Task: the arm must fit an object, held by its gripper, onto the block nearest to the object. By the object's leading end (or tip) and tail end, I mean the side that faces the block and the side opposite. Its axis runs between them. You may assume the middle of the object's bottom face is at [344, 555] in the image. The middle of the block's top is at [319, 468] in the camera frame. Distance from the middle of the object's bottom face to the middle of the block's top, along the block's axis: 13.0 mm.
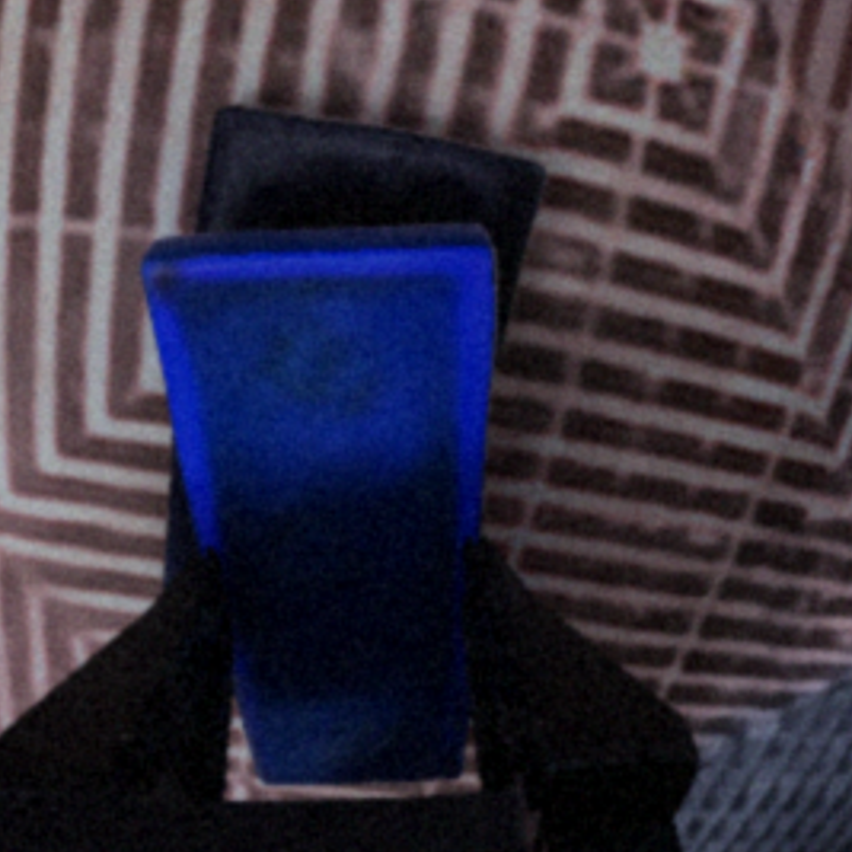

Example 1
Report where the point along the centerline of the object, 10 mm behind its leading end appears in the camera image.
[344, 588]
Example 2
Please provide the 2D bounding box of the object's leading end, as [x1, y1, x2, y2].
[149, 215, 487, 753]
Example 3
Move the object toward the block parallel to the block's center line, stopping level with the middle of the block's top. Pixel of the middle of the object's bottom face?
[344, 523]
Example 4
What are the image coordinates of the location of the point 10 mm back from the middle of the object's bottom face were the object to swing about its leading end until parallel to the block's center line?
[344, 583]
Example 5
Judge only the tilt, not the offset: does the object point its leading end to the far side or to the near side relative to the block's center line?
near side
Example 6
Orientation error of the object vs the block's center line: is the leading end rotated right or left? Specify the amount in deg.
0°
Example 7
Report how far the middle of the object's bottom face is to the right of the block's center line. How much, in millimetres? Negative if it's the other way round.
5.9
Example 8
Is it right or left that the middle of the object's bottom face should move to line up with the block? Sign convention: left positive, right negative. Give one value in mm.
5.9
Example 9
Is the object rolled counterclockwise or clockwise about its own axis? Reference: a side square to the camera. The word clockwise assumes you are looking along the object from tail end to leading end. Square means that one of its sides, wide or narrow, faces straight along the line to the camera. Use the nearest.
counterclockwise
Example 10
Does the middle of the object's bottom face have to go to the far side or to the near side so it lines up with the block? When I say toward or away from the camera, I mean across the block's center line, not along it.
near side
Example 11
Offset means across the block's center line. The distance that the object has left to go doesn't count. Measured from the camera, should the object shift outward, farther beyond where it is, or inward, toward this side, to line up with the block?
Inward
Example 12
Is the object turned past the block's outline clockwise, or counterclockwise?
counterclockwise
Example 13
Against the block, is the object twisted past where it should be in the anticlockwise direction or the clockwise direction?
anticlockwise
